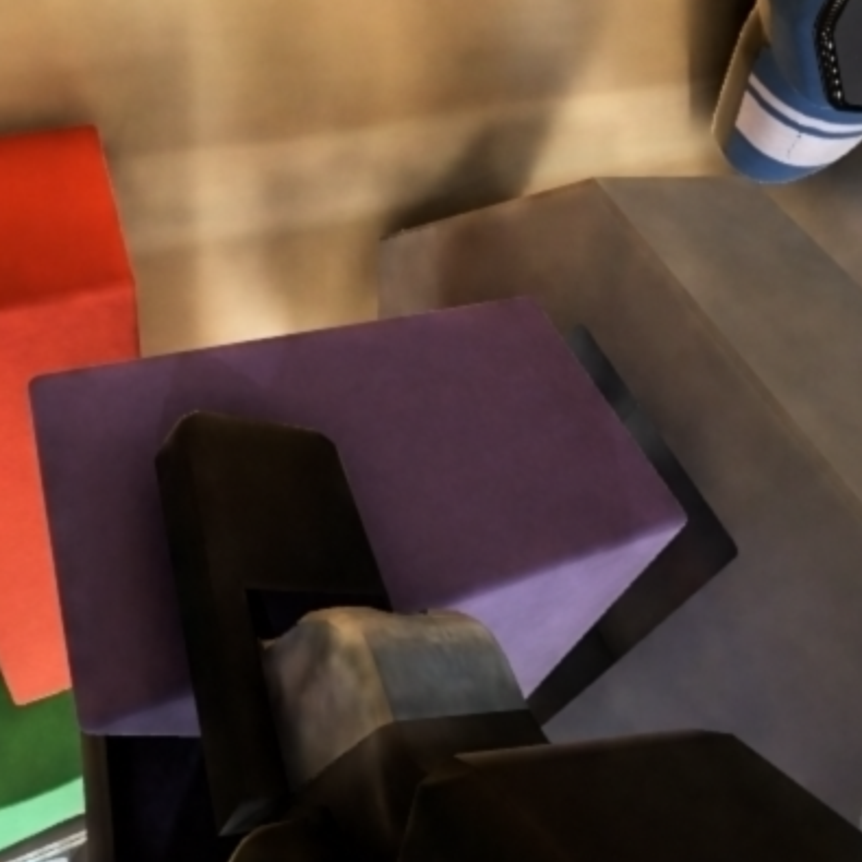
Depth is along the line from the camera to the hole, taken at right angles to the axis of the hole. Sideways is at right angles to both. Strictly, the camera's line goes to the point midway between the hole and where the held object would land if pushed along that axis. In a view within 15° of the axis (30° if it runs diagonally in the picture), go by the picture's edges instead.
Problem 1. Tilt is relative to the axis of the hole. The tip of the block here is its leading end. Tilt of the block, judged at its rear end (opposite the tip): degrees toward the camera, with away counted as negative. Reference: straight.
-3°

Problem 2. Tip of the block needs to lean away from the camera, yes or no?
Yes

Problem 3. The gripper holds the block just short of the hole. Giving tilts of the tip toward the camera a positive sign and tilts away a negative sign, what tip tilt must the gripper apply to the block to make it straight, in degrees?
-3°

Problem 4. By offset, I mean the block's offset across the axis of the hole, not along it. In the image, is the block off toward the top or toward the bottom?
Top

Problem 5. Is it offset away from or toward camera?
Toward

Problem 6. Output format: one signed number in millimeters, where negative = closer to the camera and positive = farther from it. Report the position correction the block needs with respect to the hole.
4.5

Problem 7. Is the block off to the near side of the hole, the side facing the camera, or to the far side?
near

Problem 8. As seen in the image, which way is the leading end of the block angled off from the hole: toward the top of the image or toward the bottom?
top

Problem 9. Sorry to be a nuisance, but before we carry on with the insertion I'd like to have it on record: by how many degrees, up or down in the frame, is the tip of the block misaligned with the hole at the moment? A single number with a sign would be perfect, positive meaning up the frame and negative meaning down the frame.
+3°

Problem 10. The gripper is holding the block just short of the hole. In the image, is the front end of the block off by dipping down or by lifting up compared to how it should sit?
up
